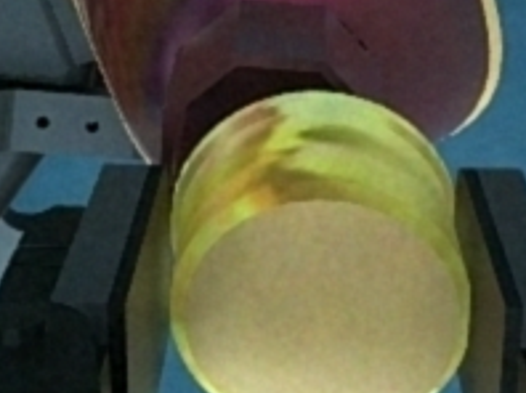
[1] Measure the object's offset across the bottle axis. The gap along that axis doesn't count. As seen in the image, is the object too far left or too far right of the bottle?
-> Too far right

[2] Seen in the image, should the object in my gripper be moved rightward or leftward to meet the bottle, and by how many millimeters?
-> Leftward, 5.3 mm

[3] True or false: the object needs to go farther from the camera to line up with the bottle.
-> False

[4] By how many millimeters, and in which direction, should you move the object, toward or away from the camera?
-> 6.0 mm toward the camera

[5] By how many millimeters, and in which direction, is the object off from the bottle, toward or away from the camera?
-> 6.0 mm away from the camera
